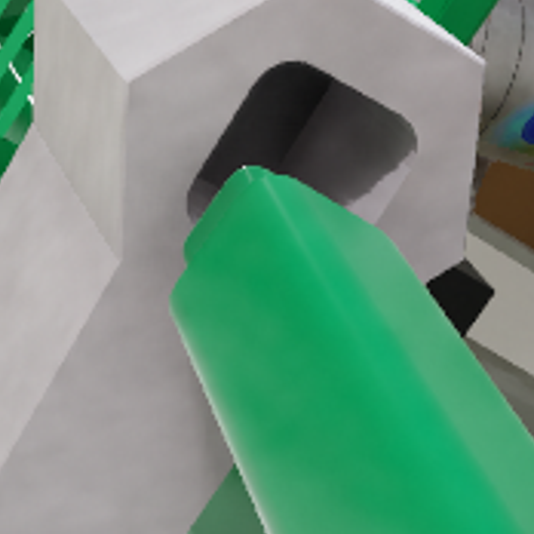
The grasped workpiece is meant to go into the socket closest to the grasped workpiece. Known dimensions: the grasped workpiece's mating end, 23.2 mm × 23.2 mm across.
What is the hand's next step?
Swing the grasped workpiece's back end 5° right, pivoting on its leading end. Twist it 2° counterclockwise, as seen from its back end. Move the grasped workpiece 8 mm right and 5 mm up in the image. Then guide it straight in.

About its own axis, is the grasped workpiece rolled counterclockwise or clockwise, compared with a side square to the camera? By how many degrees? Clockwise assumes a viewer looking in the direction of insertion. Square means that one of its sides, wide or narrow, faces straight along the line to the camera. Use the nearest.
counterclockwise, 27°

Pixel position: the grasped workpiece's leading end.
(257, 234)

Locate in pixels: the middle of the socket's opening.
(303, 175)

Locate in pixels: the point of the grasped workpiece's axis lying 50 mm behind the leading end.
(367, 428)

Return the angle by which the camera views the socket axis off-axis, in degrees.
29°

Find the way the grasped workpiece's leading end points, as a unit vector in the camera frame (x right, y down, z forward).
[-0.23, -0.41, 0.88]

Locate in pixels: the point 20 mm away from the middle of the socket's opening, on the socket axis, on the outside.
(357, 235)

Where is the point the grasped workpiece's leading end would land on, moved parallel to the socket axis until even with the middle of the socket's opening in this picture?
(243, 217)
